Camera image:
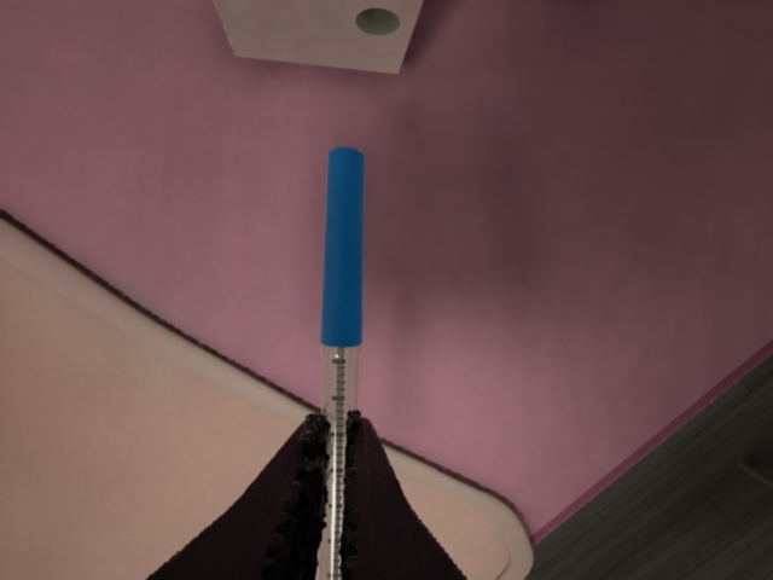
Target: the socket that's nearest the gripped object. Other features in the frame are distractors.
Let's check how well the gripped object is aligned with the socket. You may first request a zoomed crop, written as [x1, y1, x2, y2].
[150, 0, 580, 430]
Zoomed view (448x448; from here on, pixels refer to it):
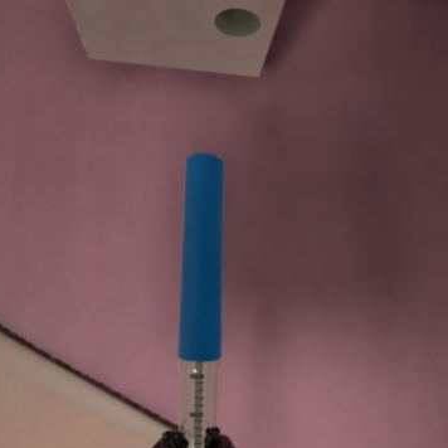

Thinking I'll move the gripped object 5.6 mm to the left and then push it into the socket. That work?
No. That move goes the wrong way. Tilt the gripped object's tail end 3.7 deg toward the viewer, pivoting on its leading end. Move the gripped object 5.6 mm to the right. Then slide it straight in.

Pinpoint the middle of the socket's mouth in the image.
(237,23)

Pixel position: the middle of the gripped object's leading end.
(204,156)

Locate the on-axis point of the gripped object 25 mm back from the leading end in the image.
(201,280)

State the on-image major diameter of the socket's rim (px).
46 px

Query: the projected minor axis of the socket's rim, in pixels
28 px

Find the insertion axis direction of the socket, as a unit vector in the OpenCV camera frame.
[0.04, -1.00, -0.01]

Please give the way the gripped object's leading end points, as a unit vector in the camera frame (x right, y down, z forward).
[0.03, -1.00, -0.07]

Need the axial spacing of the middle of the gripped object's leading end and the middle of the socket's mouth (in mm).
27.6 mm

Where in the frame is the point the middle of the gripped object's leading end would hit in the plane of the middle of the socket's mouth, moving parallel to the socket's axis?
(209,19)
